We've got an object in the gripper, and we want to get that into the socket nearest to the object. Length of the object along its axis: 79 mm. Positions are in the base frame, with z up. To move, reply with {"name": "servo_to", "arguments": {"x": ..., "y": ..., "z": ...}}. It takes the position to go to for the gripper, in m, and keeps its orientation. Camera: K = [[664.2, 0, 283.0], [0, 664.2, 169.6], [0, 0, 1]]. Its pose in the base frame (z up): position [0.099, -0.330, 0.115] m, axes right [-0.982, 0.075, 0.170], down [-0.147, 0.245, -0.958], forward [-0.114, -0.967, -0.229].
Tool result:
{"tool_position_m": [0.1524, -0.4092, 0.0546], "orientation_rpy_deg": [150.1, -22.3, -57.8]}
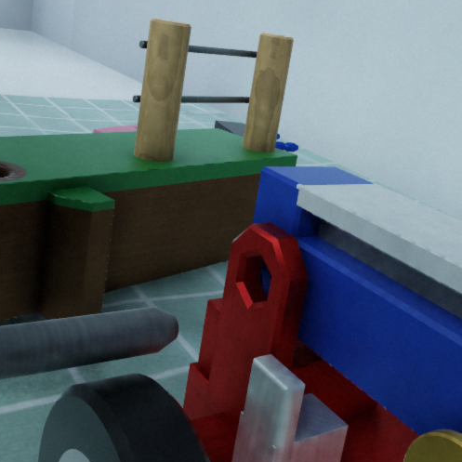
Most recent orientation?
[150.1, -22.3, -57.8]
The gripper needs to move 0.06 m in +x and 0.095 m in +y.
{"name": "servo_to", "arguments": {"x": 0.2124, "y": -0.3142, "z": 0.0546}}
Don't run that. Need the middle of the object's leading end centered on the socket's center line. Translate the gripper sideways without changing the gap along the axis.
{"name": "servo_to", "arguments": {"x": 0.1505, "y": -0.4061, "z": 0.0641}}
